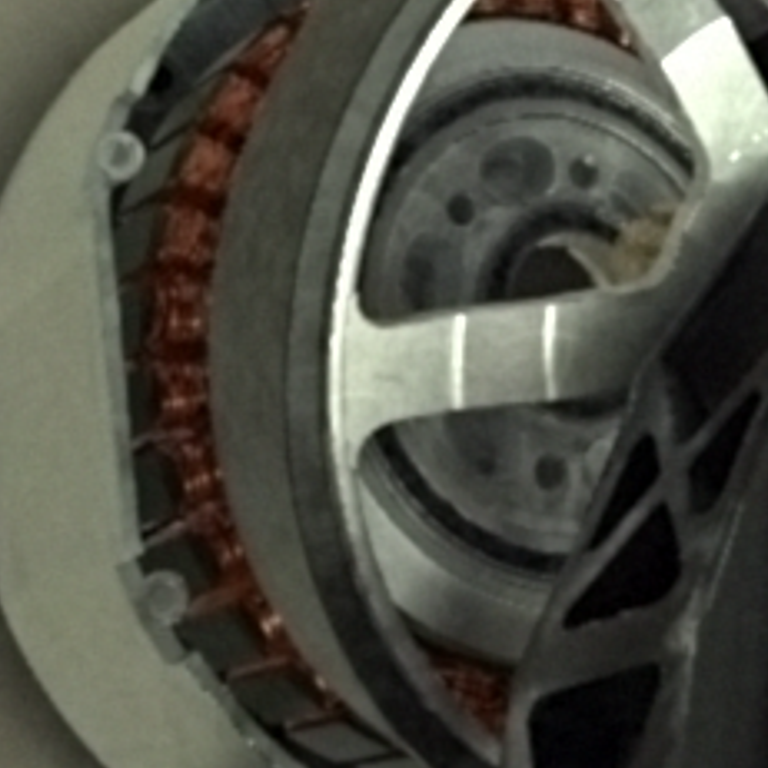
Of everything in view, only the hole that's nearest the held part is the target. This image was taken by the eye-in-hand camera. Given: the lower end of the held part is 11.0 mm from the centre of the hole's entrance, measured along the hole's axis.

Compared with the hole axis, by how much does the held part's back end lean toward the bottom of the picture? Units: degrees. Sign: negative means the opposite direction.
19
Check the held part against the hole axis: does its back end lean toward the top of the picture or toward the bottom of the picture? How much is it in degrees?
Down, 19 degrees
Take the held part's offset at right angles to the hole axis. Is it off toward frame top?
Yes
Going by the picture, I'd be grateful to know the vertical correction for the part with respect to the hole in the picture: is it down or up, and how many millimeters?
Down, 3 mm
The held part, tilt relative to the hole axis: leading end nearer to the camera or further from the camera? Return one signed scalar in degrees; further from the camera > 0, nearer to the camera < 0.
12
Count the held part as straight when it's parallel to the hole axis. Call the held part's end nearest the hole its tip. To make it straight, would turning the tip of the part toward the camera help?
Yes
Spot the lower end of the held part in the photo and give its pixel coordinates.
(639, 254)
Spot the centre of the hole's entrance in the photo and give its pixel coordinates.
(579, 311)
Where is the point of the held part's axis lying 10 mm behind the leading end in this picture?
(699, 269)
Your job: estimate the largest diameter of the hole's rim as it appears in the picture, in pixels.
159 px
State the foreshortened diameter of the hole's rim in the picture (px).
129 px
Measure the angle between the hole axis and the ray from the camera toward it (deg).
37 degrees
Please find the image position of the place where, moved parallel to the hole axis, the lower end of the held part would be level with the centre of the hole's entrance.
(571, 283)
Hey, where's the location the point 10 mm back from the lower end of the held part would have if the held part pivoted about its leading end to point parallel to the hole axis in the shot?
(707, 225)
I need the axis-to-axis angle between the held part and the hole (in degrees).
23 degrees
